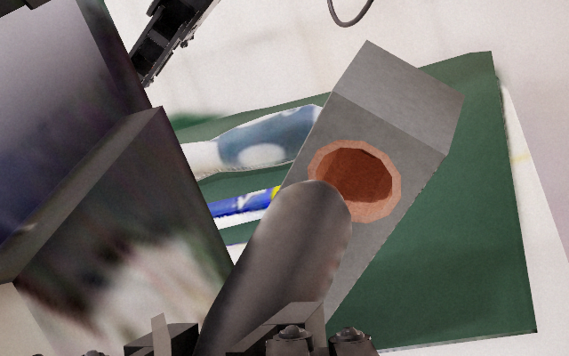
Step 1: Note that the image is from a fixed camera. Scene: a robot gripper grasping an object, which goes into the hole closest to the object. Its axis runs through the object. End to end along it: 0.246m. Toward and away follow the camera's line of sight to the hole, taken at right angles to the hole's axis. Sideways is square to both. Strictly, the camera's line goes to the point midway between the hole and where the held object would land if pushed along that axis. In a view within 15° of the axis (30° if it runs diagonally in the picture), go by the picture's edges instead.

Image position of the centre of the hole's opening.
[353, 182]

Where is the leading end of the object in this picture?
[319, 200]

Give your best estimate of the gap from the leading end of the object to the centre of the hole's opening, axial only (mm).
19.9

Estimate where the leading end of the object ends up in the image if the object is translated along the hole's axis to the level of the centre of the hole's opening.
[338, 165]

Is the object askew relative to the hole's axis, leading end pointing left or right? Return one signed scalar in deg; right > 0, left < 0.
-2

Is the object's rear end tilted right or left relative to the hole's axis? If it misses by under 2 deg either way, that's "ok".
ok

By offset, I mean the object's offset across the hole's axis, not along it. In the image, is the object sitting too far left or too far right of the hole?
Left

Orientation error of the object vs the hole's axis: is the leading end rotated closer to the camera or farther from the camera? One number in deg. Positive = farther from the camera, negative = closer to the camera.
-1

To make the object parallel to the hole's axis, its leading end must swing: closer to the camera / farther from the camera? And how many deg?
1 deg farther

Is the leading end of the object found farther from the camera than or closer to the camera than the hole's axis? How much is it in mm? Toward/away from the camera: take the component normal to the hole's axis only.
3.0 mm closer

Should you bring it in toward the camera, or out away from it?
Out away from it

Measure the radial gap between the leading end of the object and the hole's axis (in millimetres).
7.1
